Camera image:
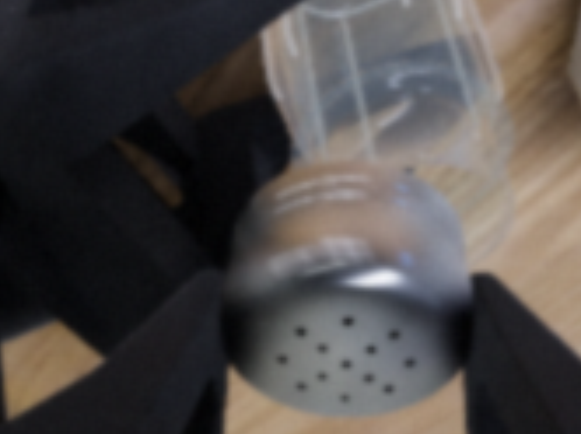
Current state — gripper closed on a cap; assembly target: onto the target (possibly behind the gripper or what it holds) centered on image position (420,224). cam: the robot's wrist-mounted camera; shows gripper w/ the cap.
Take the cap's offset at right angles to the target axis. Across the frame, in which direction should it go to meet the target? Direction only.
right
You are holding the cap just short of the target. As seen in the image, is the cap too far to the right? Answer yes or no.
No
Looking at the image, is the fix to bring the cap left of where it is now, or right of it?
The fix is to bring it right.
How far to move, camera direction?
4 mm away from the camera.
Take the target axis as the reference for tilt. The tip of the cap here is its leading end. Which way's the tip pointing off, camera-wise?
Away from the camera.
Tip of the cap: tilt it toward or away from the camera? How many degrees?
Toward, 6°
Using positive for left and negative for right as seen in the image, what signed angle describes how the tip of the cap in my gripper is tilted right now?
-6°
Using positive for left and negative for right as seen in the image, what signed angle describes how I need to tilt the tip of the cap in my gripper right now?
6°
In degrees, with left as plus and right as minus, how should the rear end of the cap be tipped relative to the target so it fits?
-6°
